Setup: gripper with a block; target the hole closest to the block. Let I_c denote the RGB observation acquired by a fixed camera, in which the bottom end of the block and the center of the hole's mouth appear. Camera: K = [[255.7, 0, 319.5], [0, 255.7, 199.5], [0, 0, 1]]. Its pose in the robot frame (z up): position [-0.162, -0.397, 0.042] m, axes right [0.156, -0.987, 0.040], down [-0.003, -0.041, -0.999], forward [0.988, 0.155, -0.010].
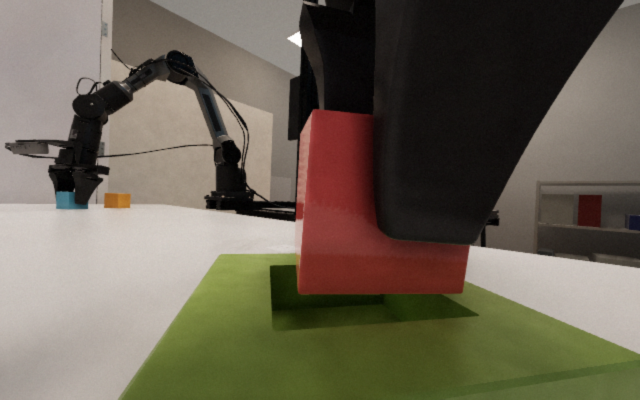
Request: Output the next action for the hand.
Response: Swing the block's upper end 3 degrees to the left and 7 degrees further from the camera, pivoting on its lower end. Twist it 5 degrees anticlockwise, as seen from its upper end. Shift the block 0.003 m to the left and 0.006 m nearer to the camera. Then push it straight in.
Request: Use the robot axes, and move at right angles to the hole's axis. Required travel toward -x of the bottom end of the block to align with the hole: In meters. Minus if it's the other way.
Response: 0.006
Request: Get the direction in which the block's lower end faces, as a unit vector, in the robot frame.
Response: [0.11, 0.05, -0.99]
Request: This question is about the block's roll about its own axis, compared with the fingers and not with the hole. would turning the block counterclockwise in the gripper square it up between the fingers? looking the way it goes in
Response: yes
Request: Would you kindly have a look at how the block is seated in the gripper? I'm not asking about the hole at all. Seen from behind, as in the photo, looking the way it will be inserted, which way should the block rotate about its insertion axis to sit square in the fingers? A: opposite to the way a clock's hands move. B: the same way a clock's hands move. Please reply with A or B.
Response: A
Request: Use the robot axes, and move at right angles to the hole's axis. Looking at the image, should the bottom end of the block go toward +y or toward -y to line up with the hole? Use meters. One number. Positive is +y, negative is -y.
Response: 0.003
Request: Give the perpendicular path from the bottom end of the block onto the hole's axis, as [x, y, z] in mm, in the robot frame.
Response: [-6.2, 2.8, 0.0]
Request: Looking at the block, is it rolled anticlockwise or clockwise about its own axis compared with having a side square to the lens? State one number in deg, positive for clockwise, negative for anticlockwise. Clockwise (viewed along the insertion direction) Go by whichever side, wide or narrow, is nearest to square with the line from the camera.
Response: -19
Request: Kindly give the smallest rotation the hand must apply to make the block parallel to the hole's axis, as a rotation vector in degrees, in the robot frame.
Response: [-3, 7, 0]
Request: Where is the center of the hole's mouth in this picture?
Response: [349, 284]
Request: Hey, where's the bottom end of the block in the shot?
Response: [360, 262]
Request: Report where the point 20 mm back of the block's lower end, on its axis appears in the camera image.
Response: [365, 198]
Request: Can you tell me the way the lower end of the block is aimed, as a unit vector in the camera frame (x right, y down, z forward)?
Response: [-0.07, 0.99, 0.13]
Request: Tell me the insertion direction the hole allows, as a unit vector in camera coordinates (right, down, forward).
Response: [-0.04, 1.00, 0.01]
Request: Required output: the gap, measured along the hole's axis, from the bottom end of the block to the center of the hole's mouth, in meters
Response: 0.005
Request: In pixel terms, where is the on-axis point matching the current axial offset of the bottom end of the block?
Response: [350, 267]
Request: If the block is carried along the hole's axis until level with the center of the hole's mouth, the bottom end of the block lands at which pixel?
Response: [359, 279]
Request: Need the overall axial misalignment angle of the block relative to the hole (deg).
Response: 7
